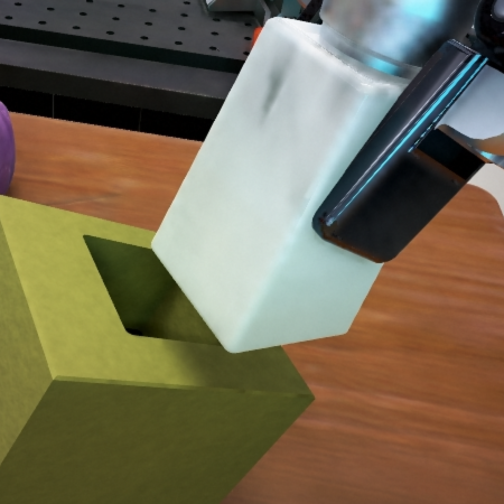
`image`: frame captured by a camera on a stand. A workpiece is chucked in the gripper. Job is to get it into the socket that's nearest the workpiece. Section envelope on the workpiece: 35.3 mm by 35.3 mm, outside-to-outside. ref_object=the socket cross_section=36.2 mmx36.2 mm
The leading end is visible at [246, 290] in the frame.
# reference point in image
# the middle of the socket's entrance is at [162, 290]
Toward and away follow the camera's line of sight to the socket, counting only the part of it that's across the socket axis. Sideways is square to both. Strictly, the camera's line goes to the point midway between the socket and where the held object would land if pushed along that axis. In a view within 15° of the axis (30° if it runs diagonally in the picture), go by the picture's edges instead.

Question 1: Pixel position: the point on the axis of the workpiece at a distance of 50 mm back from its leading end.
[352, 89]
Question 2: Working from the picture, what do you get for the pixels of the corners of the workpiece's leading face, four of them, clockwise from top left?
[146, 246], [261, 239], [347, 335], [227, 357]
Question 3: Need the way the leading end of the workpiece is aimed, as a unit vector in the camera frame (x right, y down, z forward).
[-0.31, 0.76, 0.56]
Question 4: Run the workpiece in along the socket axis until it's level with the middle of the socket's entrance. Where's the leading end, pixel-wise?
[206, 344]
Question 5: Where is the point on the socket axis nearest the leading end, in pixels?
[198, 237]
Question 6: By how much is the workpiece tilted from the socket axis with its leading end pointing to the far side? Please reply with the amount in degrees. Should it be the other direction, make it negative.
+7.8
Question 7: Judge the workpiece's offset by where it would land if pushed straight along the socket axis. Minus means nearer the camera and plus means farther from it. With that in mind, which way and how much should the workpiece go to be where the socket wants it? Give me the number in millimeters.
+9 mm
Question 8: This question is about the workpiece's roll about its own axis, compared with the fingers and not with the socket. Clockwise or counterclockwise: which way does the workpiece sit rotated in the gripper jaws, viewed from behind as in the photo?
Counterclockwise
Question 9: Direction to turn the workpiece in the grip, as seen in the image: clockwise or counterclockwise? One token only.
clockwise
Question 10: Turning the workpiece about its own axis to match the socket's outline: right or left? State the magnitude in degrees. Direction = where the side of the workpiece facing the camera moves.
left, 6.7°
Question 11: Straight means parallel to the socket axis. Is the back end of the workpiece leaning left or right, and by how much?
Left, 8.1°
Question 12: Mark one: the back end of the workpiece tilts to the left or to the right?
left
